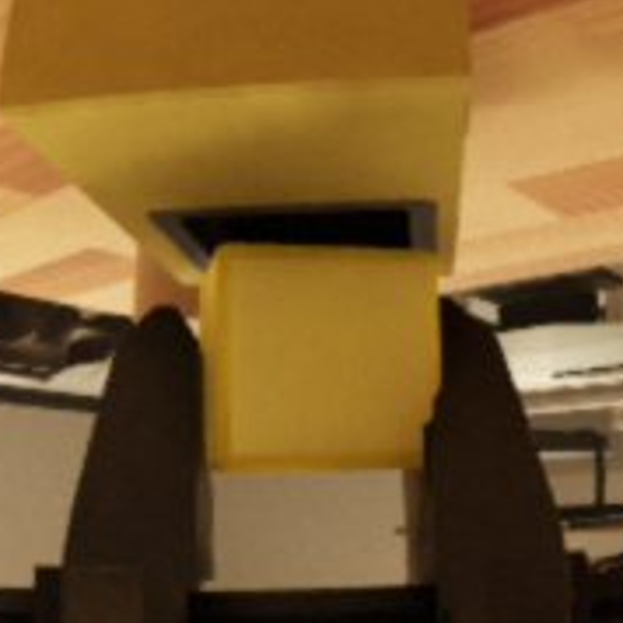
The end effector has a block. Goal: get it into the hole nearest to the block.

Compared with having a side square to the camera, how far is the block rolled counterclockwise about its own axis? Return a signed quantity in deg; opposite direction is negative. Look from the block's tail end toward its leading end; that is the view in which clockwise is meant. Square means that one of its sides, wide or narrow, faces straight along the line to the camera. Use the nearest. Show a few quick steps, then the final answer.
Across its leading end, its midline runs from (206, 262) to (406, 268)
Square to the camera, that would run from (207, 266) to (411, 263)
So it's rolled about 12° clockwise
Answer: -12

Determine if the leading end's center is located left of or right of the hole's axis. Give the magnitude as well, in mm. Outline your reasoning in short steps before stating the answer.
Leading end at (309, 265), hole at (305, 245)
Gap along the axis ≈ 3.1 mm
Pushed straight in, it lands at (309, 244)
Its miss has a component of 3.6 px right
Scale that way ≈ 6.84 px/mm
Offset = 3.6 / 6.84 = 0.5 mm
Answer: right, 0.5 mm

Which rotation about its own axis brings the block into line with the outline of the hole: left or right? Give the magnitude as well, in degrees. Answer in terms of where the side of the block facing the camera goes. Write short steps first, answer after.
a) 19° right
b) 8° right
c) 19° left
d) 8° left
Across its leading end, its midline runs from (206, 262) to (406, 268)
Matched to the hole, that would run from (209, 269) to (411, 261)
So it's rolled about 19° right
Answer: c

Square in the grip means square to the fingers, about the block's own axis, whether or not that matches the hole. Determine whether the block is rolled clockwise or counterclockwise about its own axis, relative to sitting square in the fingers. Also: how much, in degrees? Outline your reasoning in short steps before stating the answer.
Across its leading end, its midline runs from (206, 262) to (406, 268)
Square in the fingers, that would run from (206, 266) to (410, 264)
So it's rolled about 10° clockwise
Answer: clockwise, 10°

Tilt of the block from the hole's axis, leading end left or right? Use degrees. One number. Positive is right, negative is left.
-1

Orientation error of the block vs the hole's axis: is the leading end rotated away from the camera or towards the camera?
towards

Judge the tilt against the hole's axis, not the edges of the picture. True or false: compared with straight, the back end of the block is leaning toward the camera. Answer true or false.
false

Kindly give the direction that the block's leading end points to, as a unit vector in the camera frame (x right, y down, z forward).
[-0.03, -0.99, 0.13]

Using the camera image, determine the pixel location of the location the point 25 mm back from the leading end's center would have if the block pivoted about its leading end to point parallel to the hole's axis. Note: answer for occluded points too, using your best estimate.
(309, 438)

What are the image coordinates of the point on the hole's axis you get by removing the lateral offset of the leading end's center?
(305, 265)

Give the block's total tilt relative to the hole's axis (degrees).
4°
